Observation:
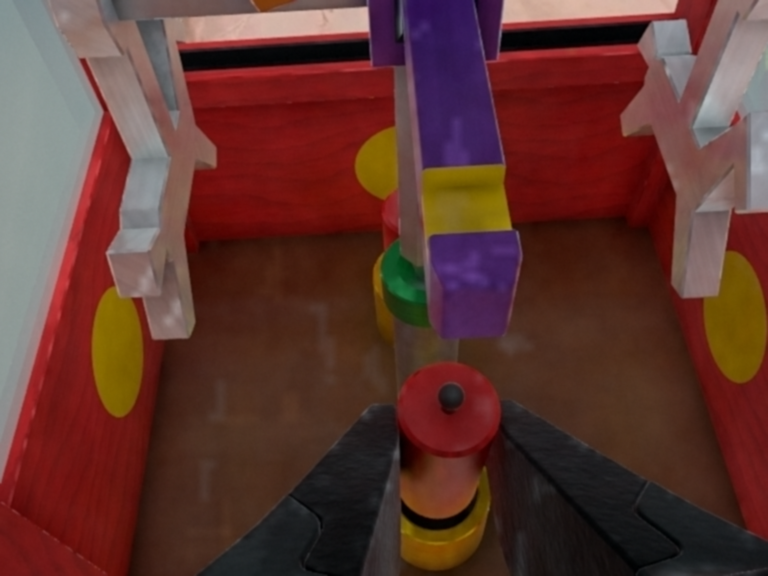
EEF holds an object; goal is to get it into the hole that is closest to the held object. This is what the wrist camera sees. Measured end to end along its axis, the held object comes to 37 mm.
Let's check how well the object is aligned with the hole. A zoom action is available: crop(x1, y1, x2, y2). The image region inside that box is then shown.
crop(320, 316, 580, 576)
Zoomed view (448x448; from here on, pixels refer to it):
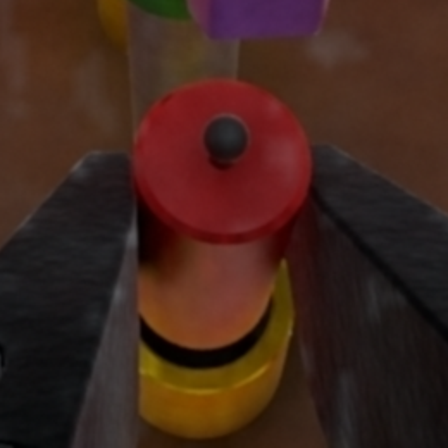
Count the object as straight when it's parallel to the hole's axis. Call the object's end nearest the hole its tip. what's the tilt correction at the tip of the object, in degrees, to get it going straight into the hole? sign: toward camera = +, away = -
+3°
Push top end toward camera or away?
away
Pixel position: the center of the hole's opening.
(199, 295)
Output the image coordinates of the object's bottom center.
(199, 279)
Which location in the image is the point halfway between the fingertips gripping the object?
(206, 208)
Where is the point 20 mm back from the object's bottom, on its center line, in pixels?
(212, 209)
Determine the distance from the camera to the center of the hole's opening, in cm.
13.5 cm
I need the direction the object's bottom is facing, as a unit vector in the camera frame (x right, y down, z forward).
[0.01, 0.53, 0.85]
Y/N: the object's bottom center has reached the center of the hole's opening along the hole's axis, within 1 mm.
no
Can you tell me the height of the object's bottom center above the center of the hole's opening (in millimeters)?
6.4
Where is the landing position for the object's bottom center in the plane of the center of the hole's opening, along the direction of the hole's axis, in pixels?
(199, 301)
